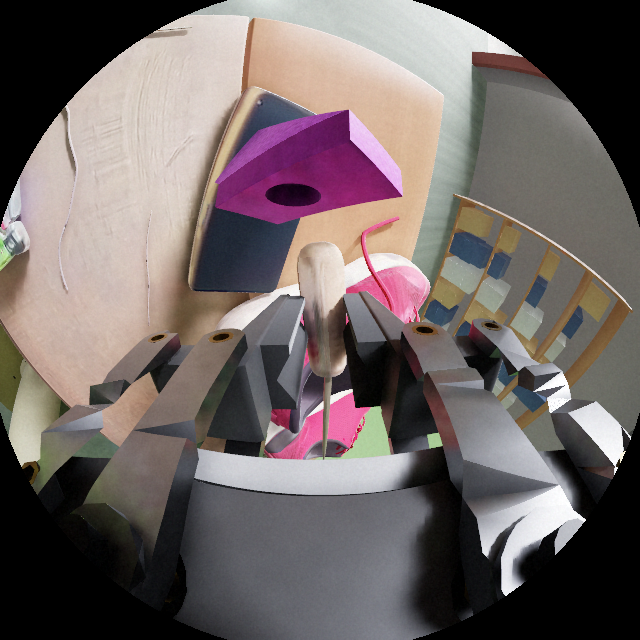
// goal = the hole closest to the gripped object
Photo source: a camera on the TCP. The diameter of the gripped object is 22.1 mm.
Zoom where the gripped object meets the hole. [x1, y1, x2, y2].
[170, 110, 460, 400]
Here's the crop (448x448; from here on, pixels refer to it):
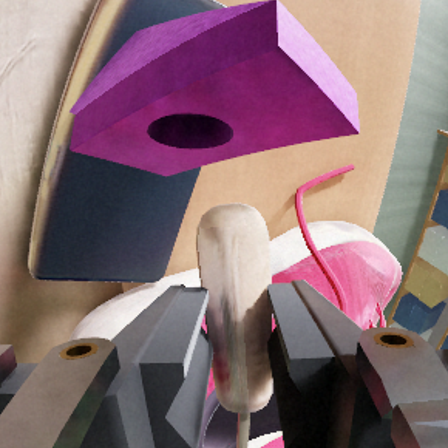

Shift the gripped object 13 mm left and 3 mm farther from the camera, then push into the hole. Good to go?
No. Tilt the gripped object's tail end 7.7° left and 14.7° closer to the camera, pivoting on its leading end. Then make that move, and push it straight in.

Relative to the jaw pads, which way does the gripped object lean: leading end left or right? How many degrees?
1.9° left

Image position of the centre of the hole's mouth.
[190, 133]

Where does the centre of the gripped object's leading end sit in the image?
[229, 203]

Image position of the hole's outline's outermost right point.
[233, 135]

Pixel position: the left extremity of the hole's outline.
[147, 133]

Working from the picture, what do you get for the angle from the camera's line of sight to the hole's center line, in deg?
64.9

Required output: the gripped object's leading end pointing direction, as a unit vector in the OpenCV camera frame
[-0.08, -0.93, -0.35]

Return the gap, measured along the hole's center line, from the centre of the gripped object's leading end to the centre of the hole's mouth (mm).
25

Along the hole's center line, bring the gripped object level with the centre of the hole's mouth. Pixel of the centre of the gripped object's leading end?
[232, 130]
